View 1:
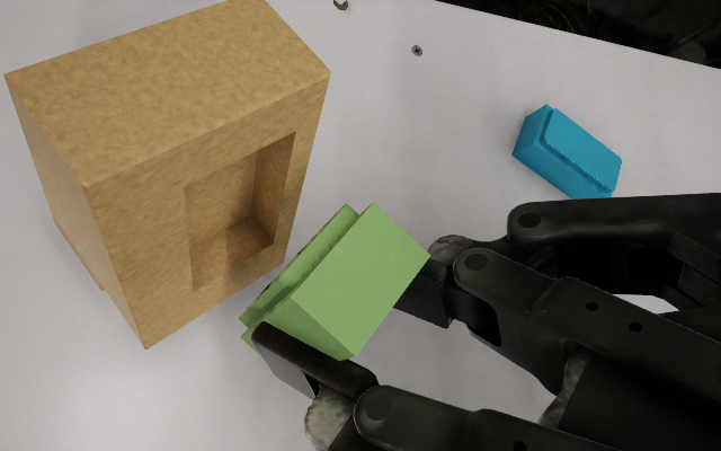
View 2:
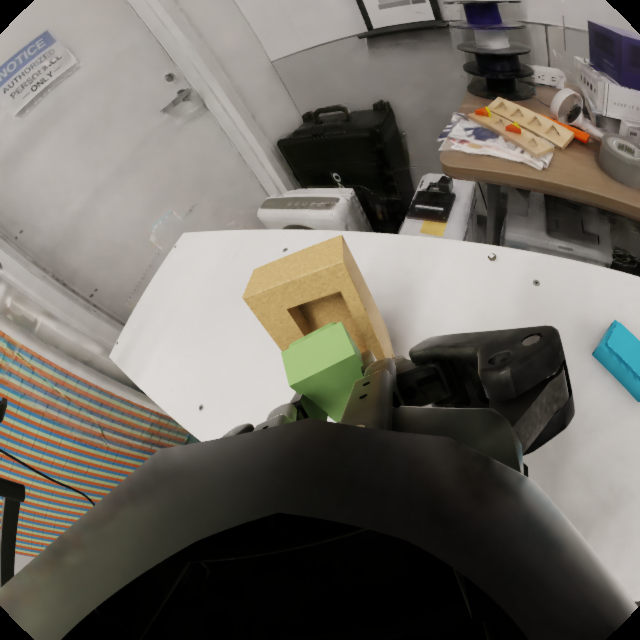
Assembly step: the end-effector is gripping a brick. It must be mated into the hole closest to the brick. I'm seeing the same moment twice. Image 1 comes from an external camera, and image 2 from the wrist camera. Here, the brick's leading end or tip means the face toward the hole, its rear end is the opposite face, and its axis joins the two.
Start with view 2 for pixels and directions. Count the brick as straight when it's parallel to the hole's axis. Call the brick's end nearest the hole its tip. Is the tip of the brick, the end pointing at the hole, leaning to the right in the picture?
No
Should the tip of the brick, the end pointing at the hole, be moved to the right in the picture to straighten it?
Yes
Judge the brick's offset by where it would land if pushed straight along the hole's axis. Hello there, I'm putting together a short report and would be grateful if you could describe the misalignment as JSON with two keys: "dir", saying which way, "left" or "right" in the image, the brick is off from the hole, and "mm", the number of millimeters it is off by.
{"dir": "left", "mm": 1.2}
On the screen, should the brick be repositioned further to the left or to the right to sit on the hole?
It should be repositioned further to the right.
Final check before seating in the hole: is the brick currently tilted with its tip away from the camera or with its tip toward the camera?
It is tilted with its tip 6° toward the camera.
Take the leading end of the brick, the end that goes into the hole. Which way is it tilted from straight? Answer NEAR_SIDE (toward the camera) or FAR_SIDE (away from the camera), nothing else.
NEAR_SIDE
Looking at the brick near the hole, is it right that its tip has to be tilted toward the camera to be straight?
No
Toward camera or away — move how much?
5.0 mm away from the camera.
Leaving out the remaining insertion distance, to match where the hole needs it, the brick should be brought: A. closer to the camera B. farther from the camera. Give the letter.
B
